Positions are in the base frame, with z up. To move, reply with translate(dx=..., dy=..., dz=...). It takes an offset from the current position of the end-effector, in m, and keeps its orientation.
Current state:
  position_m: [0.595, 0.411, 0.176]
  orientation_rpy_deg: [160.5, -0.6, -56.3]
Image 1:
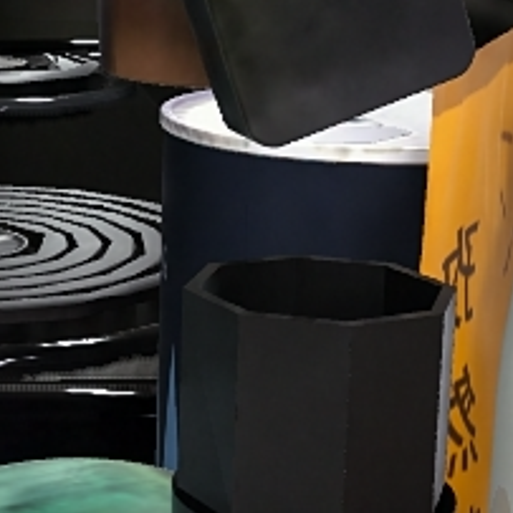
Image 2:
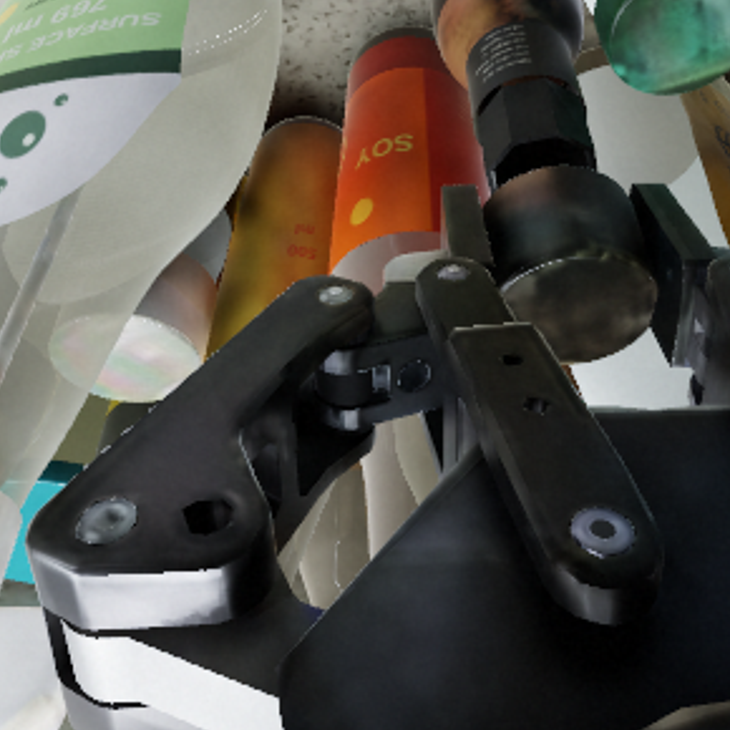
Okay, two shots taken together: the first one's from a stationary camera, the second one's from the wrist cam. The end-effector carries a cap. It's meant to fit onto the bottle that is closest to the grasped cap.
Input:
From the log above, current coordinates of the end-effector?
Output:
[0.595, 0.411, 0.176]

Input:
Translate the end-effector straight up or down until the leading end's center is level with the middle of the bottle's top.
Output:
translate(dx=0.000, dy=0.000, dz=-0.023)

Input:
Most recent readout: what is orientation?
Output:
[160.5, -0.6, -56.3]
